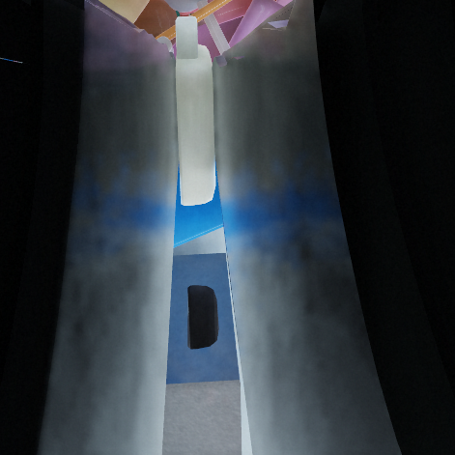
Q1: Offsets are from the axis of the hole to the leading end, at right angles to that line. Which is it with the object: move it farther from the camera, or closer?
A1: Move it farther from the camera, 9.7 mm.

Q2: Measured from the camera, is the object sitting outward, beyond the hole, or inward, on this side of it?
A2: Inward

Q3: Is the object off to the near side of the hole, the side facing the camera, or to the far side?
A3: near

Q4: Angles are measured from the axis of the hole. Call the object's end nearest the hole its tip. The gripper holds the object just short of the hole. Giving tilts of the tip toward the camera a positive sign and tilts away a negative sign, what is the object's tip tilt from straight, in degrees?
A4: -2°

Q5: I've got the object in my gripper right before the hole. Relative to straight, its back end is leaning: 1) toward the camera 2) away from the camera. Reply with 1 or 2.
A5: 1

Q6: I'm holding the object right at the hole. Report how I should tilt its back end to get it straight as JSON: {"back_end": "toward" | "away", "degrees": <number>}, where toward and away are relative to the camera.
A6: {"back_end": "away", "degrees": 2}
